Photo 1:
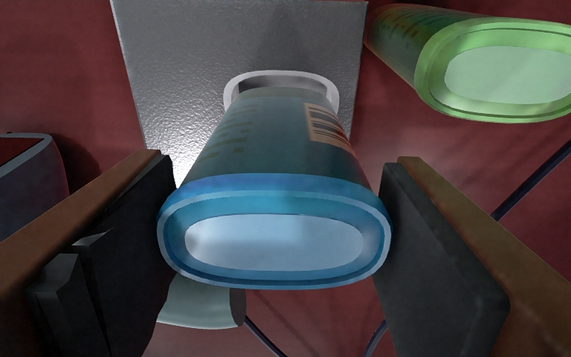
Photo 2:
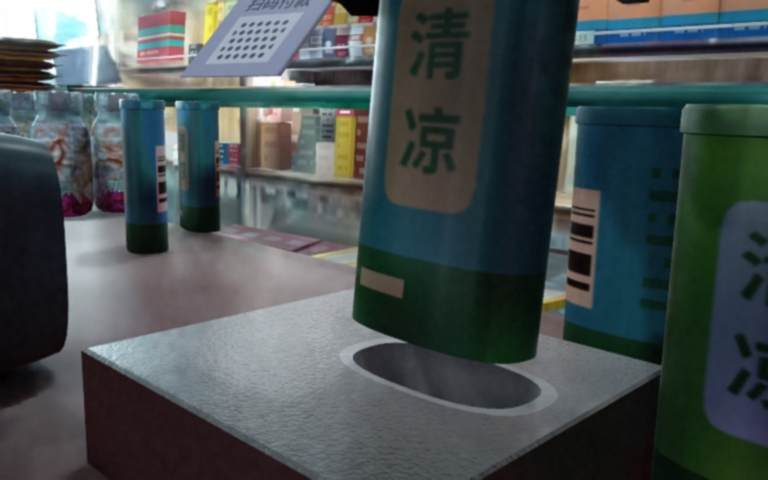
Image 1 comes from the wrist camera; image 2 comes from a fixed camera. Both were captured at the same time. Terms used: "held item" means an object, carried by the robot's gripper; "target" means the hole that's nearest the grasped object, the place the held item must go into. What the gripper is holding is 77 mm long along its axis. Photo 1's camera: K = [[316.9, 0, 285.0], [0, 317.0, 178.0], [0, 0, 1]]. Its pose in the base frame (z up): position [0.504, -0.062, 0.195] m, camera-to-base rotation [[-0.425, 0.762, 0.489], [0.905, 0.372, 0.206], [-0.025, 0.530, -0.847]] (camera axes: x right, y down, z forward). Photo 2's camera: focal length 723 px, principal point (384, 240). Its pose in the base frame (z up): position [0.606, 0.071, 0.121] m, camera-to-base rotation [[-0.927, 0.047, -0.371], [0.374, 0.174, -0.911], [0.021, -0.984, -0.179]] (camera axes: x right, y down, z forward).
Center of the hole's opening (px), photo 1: (281, 103)
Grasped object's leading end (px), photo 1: (281, 114)
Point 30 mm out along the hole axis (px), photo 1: (277, 133)
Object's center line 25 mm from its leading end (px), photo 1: (280, 137)
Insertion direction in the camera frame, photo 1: [0.03, -0.53, 0.85]
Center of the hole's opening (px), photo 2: (441, 371)
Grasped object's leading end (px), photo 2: (439, 333)
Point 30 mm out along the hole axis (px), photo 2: (447, 219)
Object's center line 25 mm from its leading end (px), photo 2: (452, 202)
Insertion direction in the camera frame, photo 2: [-0.02, 0.98, 0.18]
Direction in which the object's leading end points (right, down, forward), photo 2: [-0.09, 0.99, 0.14]
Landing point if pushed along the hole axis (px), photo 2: (437, 374)
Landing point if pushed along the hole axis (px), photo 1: (282, 107)

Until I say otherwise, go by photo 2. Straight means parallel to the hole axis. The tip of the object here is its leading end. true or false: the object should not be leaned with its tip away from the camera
false

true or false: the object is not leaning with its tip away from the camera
true

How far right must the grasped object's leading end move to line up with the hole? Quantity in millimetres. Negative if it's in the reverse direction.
1

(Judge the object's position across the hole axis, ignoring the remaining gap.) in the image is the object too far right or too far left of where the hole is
too far left

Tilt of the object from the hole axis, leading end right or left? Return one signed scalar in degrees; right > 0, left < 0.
-4

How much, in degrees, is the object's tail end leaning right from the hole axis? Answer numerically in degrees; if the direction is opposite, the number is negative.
4

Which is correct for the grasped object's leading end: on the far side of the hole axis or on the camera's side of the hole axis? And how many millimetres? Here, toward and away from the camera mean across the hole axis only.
Camera's side, 2 mm
